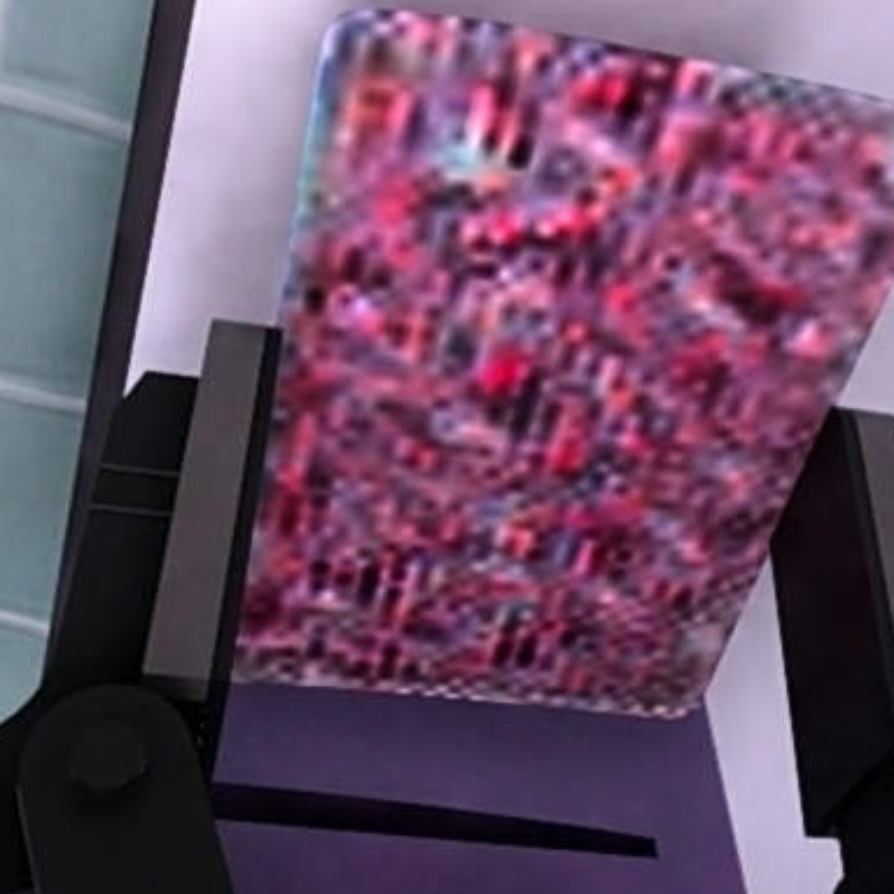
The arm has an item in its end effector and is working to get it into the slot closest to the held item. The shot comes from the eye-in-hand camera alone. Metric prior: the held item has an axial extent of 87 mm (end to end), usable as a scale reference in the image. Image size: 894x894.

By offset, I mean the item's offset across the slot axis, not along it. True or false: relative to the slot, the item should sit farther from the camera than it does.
False

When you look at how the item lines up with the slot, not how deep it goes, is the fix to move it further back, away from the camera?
No

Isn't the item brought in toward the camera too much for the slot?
No

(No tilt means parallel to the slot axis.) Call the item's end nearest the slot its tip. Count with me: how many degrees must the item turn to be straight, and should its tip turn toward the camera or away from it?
4 degrees, toward the camera.

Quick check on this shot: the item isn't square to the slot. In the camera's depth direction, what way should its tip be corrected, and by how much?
Toward the camera, 4°

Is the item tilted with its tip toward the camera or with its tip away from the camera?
It's tilted 4° with its tip away from the camera.
